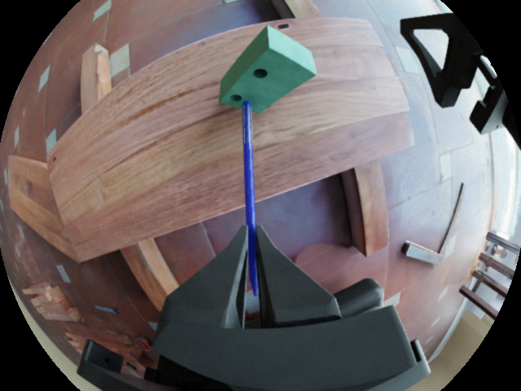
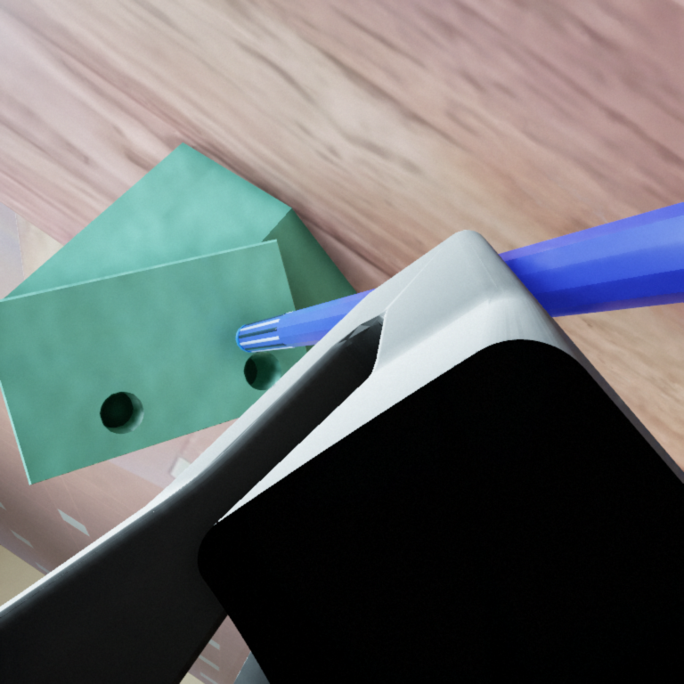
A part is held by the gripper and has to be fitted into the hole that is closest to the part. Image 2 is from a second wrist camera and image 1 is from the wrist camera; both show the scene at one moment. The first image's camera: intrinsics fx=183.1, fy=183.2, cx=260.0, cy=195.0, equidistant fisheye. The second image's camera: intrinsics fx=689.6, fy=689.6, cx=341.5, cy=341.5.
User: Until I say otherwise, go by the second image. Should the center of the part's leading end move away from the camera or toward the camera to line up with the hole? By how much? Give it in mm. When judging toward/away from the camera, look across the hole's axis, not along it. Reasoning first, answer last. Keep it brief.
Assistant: The second image: leading end at (248, 338), hole at (262, 371)
The first image: leading end at (246, 102), hole at (235, 98)
Let g be the gap along the axis, d the offset away from the second image's camera, and s the offset downward in the second image
s ≈ -8.1 mm
In the second image it looks -3.1 mm out along the axis: 0.29 g + 0.95 d + 0.08 s = -3.1
In the first image it looks 3.2 mm out along the axis: 0.82 g + 0.47 d - 0.34 s = 3.2
Solving: g = 2.5 mm, d = -3.3 mm
Final answer: 3.3 mm away

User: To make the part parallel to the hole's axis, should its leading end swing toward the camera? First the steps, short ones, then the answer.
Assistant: Leading end at (248, 338)
50 mm back along its center line: (315, 325)
If it were straight, that would be at (328, 322)
The difference has a component of 12.4 px toward the camera
At about 5.47 px/mm, that's 12.4 / 5.47 = 2.3 mm
Its rear end leans asin(2.3 / 50) = 3° that way, so its leading end points away from the camera
Final answer: yes

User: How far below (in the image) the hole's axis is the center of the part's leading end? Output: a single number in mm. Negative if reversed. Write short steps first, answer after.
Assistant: Leading end at (248, 338), hole at (262, 371)
Gap along the axis ≈ 2.6 mm
Pushed straight in, it lands at (245, 338)
Its miss has a component of 33.8 px up in the image
Scale that way ≈ 4.15 px/mm
Offset = 33.8 / 4.15 = 8.1 mm
Final answer: -8.1
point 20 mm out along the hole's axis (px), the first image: (234, 119)
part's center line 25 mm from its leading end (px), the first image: (247, 129)
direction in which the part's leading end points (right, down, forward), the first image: [-0.05, -0.99, 0.12]
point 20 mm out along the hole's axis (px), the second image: (289, 370)
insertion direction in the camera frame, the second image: [-0.40, 0.05, 0.92]
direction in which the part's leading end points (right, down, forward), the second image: [-0.36, 0.04, 0.93]
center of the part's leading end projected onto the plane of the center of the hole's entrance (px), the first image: (246, 99)

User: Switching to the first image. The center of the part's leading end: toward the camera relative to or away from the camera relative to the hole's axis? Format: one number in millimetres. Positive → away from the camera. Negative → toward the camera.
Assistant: 2.3

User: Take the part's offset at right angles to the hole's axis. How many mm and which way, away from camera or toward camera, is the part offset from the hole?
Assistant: 2.3 mm away from the camera.

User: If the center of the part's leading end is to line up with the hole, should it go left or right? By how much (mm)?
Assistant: 8.5 mm left

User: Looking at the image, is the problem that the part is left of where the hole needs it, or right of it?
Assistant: It's right of it.

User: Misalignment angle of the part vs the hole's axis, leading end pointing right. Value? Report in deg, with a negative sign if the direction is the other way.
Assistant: -1

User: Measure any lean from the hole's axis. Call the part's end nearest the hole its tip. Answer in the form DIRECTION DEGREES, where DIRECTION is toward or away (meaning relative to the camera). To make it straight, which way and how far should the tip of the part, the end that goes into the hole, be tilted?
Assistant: toward 2
